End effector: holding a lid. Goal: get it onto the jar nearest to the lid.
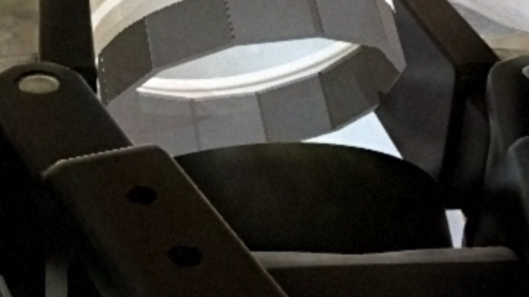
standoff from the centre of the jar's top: 16.5 mm
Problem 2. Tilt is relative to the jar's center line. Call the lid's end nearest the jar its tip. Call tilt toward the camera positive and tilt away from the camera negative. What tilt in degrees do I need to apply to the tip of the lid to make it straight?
+5°
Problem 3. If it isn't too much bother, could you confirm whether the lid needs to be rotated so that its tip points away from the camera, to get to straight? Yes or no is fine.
No
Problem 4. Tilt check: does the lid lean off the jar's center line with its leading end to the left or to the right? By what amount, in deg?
right, 5 deg
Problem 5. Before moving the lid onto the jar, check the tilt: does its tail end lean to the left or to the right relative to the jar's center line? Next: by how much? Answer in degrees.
left, 5 deg
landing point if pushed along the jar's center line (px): (228, 108)
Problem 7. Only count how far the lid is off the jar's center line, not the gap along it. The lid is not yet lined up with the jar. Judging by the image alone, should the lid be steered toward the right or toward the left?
Toward the right
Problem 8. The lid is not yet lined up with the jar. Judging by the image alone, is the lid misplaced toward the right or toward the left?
Toward the left
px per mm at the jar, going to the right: 7.0
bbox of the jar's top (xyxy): [106, 35, 405, 159]
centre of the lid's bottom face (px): (252, 219)
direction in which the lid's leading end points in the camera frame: [-0.03, -0.82, 0.57]
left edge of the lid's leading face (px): (73, 239)
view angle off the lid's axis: 69 deg
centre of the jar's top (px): (254, 104)
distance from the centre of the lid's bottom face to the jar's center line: 3.8 mm
